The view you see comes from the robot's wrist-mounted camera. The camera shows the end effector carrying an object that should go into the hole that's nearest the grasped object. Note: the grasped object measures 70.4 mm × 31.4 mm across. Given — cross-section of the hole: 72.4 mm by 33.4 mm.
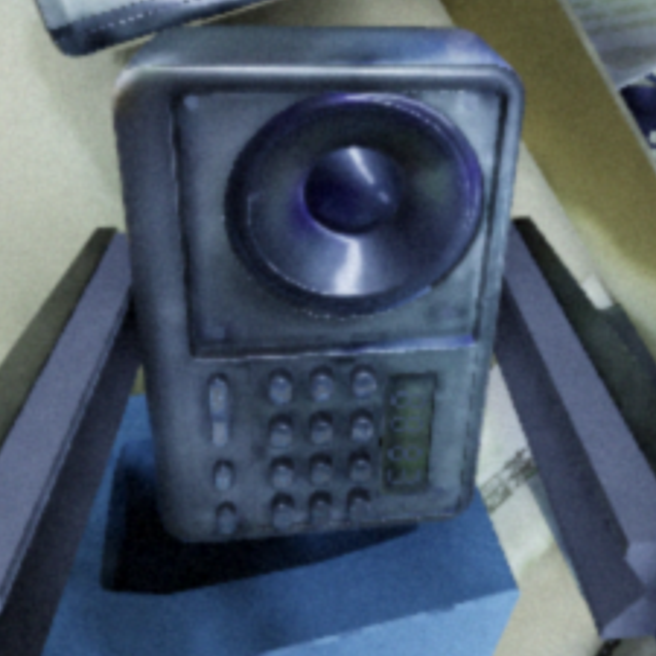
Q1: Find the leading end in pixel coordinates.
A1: [318, 474]
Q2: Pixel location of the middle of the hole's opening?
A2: [266, 489]
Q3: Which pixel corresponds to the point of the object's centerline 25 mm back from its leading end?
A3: [319, 396]
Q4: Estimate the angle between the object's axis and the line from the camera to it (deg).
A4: 35°
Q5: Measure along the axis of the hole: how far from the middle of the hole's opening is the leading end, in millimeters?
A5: 5.8 mm
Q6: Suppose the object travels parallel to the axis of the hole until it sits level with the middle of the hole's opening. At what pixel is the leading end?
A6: [315, 489]
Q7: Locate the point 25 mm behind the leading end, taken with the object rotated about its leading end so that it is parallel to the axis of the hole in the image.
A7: [332, 403]
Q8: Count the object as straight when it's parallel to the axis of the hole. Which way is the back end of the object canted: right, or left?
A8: It's canted left.
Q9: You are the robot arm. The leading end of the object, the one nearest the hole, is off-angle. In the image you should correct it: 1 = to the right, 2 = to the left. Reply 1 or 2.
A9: 2
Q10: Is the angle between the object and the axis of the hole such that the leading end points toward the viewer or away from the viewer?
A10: toward
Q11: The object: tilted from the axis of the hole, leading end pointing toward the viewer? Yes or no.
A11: yes
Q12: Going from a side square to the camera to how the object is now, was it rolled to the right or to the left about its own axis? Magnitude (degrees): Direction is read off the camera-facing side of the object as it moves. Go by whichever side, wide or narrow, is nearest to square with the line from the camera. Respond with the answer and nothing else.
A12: right, 2°
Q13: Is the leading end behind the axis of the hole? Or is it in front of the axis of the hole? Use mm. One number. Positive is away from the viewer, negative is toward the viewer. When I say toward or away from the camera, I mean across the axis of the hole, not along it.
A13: 1.9
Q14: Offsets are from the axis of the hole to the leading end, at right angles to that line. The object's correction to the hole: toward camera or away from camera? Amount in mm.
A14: Toward camera, 1.9 mm.
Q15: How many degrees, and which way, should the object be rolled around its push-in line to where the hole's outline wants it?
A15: 9° counterclockwise.
